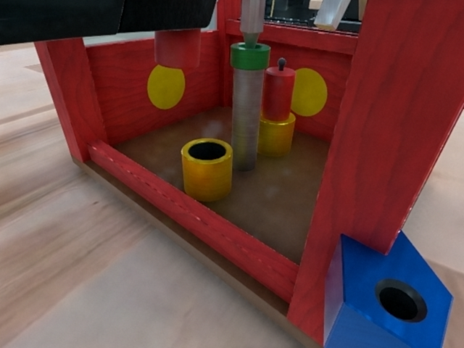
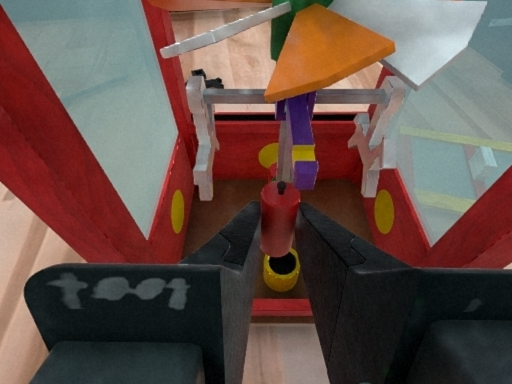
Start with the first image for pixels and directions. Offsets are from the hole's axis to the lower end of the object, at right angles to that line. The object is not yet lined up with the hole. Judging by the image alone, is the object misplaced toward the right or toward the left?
Toward the left
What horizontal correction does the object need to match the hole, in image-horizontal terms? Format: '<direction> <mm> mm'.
right 9.1 mm
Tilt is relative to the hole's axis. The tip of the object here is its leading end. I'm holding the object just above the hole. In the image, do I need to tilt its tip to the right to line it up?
Yes
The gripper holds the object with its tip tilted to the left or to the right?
The tip is tilted to the left.
